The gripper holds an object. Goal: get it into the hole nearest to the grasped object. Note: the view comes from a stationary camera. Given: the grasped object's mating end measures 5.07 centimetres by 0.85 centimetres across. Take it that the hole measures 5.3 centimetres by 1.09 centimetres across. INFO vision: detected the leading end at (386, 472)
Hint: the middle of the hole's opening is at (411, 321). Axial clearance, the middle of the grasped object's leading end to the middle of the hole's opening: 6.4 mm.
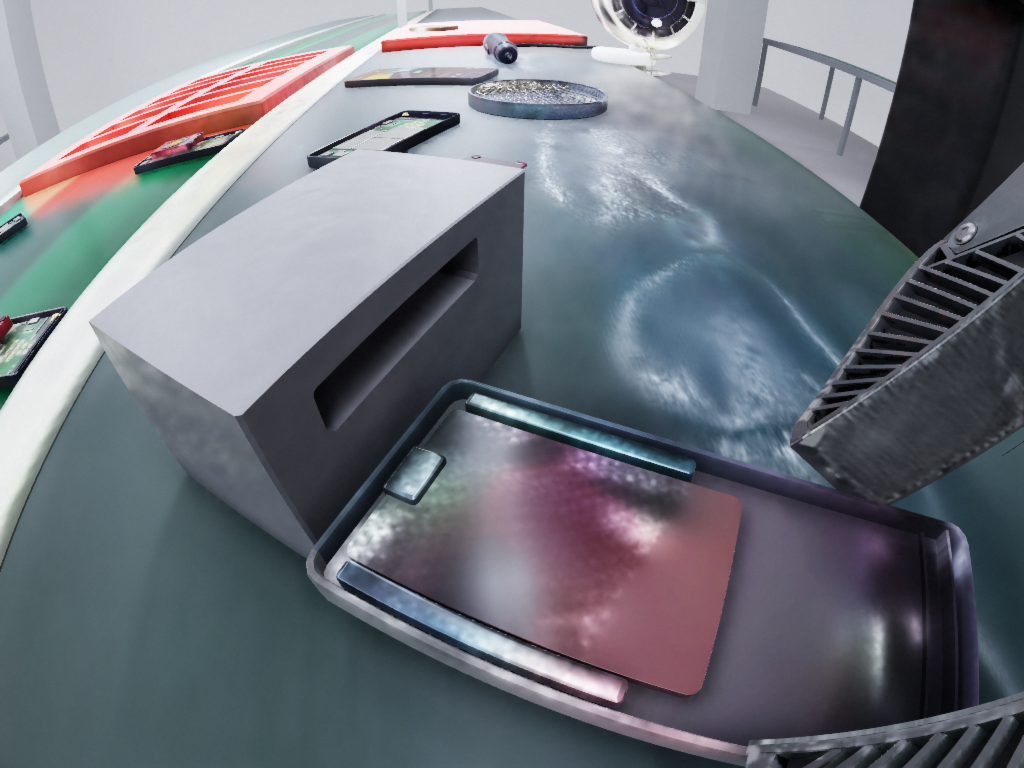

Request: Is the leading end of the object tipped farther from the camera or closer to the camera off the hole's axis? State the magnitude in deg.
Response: Farther, 2°
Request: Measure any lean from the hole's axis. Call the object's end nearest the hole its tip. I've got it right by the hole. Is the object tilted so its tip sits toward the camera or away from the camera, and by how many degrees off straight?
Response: Tip away from the camera, 2°
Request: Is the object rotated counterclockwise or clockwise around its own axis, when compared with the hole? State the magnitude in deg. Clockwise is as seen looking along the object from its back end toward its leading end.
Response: Clockwise, 2°
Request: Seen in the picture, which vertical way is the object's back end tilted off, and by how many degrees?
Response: Up, 2°
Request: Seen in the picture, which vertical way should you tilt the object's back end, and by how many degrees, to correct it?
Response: Down, 2°
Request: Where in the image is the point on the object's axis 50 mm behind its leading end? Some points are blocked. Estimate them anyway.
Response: (656, 576)
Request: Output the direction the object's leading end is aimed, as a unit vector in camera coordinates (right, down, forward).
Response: [-0.91, -0.28, 0.32]
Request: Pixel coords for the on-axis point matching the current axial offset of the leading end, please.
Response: (440, 330)
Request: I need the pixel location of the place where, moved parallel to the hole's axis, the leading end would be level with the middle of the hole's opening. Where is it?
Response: (358, 459)
